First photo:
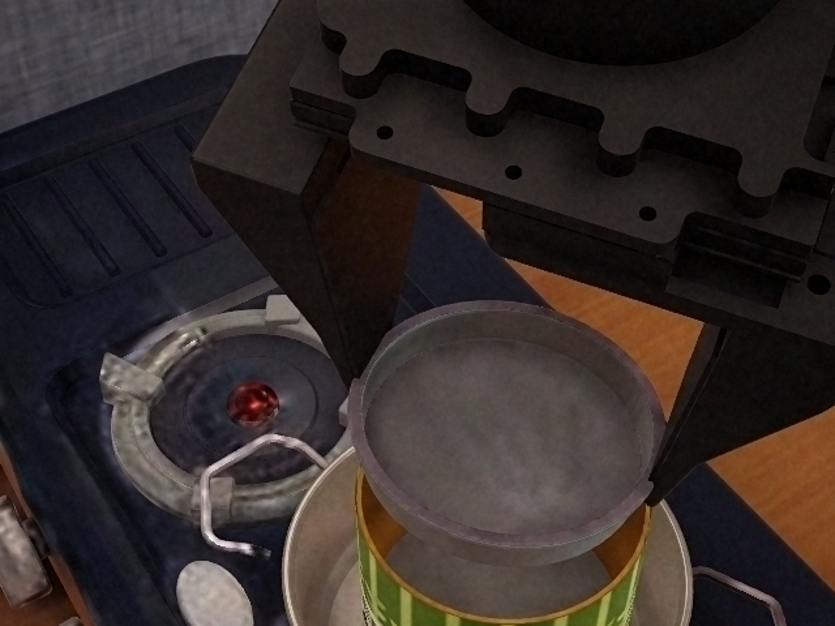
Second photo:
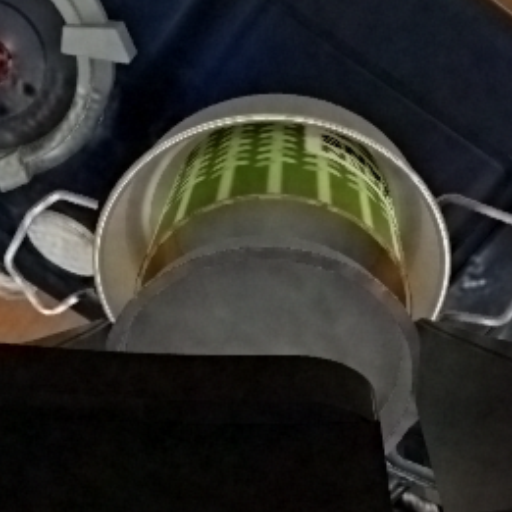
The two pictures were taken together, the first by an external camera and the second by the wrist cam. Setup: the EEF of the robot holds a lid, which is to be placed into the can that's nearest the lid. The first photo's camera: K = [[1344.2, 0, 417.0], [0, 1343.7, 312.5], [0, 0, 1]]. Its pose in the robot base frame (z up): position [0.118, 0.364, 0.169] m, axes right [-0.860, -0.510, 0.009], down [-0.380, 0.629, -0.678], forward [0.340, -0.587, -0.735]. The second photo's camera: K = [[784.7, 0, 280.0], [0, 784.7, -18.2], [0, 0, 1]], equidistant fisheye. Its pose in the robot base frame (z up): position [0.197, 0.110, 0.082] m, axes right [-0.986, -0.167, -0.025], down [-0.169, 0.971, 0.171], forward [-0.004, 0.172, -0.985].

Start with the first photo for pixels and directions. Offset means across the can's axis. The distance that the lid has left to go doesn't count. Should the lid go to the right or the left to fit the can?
It should go to the right.
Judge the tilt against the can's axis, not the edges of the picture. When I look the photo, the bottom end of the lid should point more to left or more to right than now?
right
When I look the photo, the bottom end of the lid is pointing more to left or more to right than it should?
left
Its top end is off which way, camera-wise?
Away from the camera.
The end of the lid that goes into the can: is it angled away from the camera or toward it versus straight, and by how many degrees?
Toward the camera, 2°
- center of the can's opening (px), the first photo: [502, 493]
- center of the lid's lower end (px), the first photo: [501, 447]
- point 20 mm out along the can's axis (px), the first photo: [508, 435]
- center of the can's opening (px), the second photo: [272, 316]
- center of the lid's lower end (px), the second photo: [263, 358]
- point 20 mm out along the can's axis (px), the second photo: [268, 370]
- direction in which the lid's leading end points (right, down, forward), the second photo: [-0.03, -0.11, 0.99]
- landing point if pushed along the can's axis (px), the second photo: [267, 317]
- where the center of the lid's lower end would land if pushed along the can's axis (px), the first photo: [497, 491]
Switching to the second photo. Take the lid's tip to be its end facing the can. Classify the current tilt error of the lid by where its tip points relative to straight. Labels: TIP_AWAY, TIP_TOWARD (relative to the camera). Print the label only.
TIP_AWAY
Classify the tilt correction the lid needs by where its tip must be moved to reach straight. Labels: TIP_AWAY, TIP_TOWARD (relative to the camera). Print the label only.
TIP_TOWARD
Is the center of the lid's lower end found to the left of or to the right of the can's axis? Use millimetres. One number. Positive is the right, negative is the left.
-1.2
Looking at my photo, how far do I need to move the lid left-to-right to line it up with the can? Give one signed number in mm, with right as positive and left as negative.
+1.2 mm
